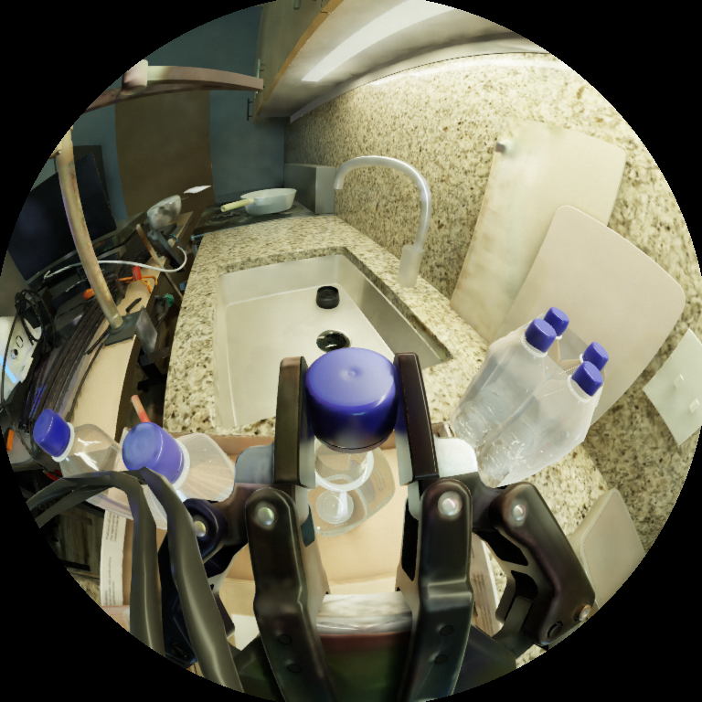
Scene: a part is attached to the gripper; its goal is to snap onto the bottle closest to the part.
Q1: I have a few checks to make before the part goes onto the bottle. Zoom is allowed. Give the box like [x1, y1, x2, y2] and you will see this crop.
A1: [280, 360, 430, 510]
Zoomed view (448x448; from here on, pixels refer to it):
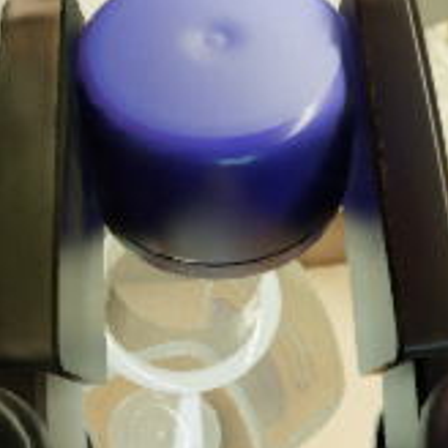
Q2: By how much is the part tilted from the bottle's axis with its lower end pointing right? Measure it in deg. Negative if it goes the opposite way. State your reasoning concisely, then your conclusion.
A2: Lower end at [218, 175]
20 mm back along its center line: [215, 52]
If it were straight, that would be at [235, 72]
The difference has a component of 22.6 px left
At about 10.33 px/mm, that's 22.6 / 10.33 = 2.2 mm
Its top leans asin(2.2 / 20) = 6° that way, so its lower end points right
=> 6
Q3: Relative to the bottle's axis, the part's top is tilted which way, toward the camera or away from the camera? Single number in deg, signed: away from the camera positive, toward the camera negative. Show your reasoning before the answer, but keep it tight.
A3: If it were straight, the part would be seen about 30° from end-on
It's seen about 37° from end-on
Its top leans 37 - 30 = 7° away from the camera, so its lower end points toward the camera
=> 7
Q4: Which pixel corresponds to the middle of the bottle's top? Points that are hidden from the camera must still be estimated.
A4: [185, 254]
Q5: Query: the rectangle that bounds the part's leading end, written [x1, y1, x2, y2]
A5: [92, 85, 344, 284]
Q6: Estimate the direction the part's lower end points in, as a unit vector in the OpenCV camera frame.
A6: [0.02, 0.79, 0.61]
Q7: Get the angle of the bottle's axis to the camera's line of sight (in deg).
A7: 23°
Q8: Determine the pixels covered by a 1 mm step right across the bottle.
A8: 6.9
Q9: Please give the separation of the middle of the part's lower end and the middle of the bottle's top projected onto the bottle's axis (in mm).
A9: 24.3 mm
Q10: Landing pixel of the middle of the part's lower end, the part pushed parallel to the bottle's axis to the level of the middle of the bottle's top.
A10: [205, 256]
